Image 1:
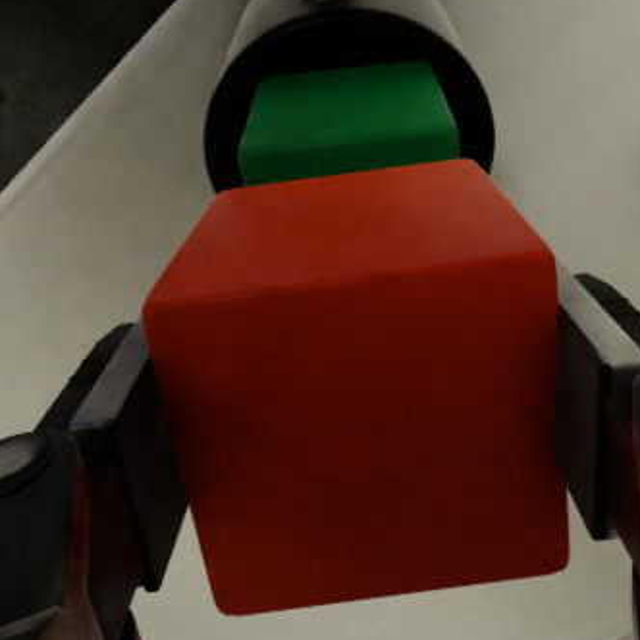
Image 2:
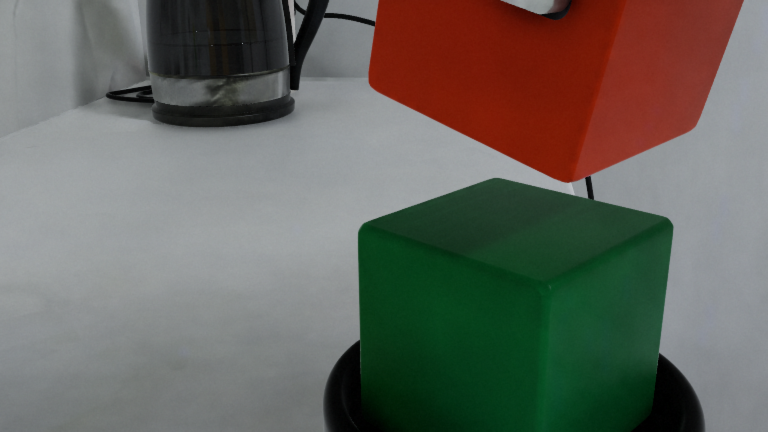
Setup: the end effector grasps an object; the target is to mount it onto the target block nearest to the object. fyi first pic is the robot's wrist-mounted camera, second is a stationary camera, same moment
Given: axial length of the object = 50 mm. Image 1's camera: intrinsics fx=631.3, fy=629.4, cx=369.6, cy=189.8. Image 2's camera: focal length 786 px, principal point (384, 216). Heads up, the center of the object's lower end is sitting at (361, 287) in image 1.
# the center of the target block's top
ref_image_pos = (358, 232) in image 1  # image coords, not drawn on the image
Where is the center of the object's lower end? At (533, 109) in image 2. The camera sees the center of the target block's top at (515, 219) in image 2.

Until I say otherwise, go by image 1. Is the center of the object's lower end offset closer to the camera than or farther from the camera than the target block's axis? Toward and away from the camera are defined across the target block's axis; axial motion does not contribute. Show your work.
Image 1: leading end at (361, 287), target block at (358, 232)
Image 2: leading end at (533, 109), target block at (515, 219)
Let g be the gap along the axis, d the offset away from image 1's camera, and s the offset to the right in image 1
s ≈ -0.1 mm
In image 1 it looks 11.1 mm out along the axis: 0.56 g + 0.83 d = 11.1
In image 2 it looks 22.6 mm out along the axis: 0.94 g + 0.21 d - 0.26 s = 22.6
Solving: g = 24.8 mm, d = -3.3 mm
=> closer

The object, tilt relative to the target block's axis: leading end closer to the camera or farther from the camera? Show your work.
Leading end at (361, 287)
50 mm back along its center line: (373, 454)
If it were straight, that would be at (377, 521)
The difference has a component of 56.6 px closer to the camera
At about 4.79 px/mm, that's 56.6 / 4.79 = 11.8 mm
Its back end leans asin(11.8 / 50) = 14° that way, so its leading end points farther from the camera
=> farther

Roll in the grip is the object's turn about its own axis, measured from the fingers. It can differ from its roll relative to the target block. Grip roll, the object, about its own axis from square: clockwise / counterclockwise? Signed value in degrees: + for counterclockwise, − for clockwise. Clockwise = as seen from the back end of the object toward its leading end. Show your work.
Across its leading end, its midline runs from (241, 303) to (482, 270)
Square in the fingers, that would run from (240, 300) to (482, 273)
So it's rolled about 1° counterclockwise
=> 1

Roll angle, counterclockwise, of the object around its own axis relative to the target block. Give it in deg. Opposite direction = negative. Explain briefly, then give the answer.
Across its leading end, its midline runs from (241, 303) to (482, 270)
Matched to the target block, that would run from (240, 301) to (482, 273)
So it's rolled about 1° counterclockwise
=> 1
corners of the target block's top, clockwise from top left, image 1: (234, 152), (459, 127), (464, 301), (273, 321)
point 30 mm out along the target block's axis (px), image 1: (364, 316)
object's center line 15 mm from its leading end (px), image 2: (551, 37)
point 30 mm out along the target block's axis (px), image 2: (521, 81)
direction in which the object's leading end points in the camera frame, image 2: [-0.14, 0.86, 0.49]
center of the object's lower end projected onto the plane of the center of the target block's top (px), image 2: (528, 223)
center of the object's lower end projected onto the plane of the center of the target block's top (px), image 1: (357, 221)

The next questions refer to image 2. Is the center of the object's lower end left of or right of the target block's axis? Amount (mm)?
right, 2.6 mm

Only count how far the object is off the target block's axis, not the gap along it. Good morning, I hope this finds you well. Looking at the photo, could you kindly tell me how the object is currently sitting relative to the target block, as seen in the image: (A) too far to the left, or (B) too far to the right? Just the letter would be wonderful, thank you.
B

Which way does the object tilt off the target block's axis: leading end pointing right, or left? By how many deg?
left, 11°

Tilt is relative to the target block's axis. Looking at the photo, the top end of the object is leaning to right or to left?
right
